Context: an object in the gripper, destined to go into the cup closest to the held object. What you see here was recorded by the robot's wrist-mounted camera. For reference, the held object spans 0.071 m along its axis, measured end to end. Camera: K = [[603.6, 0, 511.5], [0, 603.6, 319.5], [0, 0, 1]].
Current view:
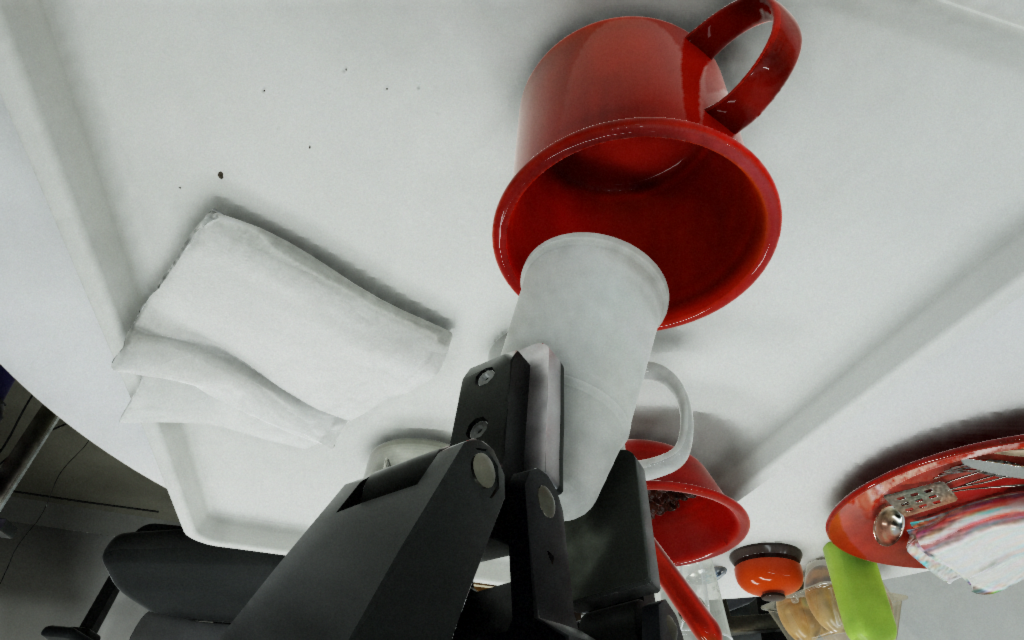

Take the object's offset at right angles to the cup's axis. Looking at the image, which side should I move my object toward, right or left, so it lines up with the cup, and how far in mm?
Right, 13 mm
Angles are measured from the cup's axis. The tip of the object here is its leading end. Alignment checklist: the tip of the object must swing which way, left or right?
left
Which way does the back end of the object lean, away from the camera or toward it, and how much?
Toward the camera, 4 degrees.
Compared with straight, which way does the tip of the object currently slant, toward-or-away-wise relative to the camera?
Away from the camera
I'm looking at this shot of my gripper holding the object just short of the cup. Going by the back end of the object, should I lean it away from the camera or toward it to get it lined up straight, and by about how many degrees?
Away from the camera, 4°
